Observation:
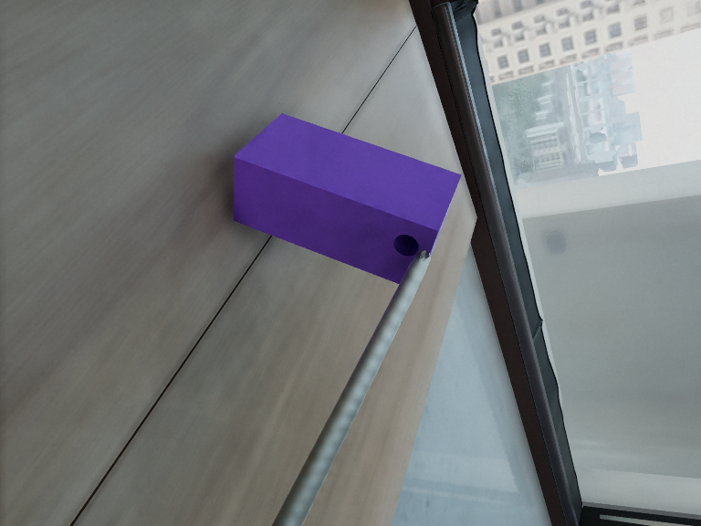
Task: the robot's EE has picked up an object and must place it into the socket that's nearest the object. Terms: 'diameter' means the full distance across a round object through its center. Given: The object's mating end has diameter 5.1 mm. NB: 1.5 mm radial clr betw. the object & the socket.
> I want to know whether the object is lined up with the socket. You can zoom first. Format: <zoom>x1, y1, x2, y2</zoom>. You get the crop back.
<zoom>390, 210, 500, 320</zoom>
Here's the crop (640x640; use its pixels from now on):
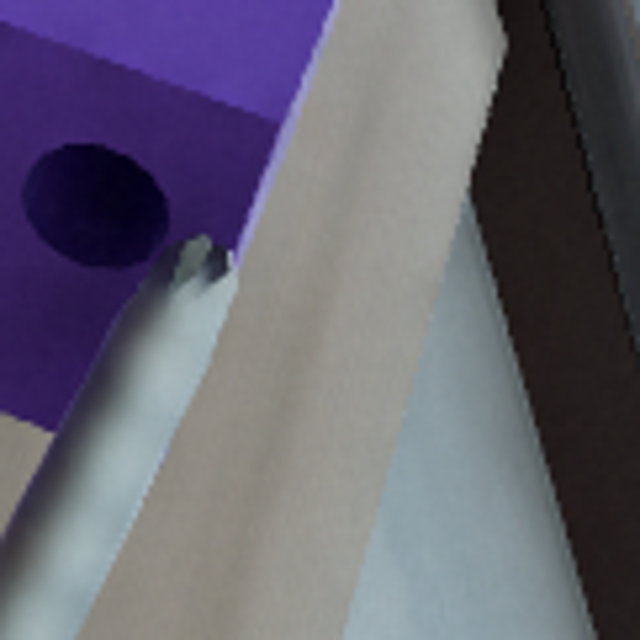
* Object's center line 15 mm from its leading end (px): (115, 431)
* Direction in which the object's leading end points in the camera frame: [0.41, -0.61, 0.68]
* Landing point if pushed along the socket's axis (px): (225, 208)

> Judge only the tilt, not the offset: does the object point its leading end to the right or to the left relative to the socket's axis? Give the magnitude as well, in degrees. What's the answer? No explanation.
Right, 3 degrees

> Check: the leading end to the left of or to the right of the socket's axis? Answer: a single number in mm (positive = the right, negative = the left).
+6.4
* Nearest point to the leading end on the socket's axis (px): (77, 245)
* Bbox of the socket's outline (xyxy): [22, 143, 169, 269]
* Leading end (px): (209, 246)

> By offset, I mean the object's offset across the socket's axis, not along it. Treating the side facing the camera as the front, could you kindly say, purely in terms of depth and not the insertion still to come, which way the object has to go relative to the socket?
Toward the back

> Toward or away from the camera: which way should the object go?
Away from the camera
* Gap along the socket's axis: 3.4 mm

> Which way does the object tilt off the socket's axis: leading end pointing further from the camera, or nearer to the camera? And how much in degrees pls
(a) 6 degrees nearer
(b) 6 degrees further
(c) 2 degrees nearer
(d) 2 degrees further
c
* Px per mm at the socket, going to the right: 18.6
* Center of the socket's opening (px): (95, 207)
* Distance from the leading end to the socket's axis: 7.3 mm
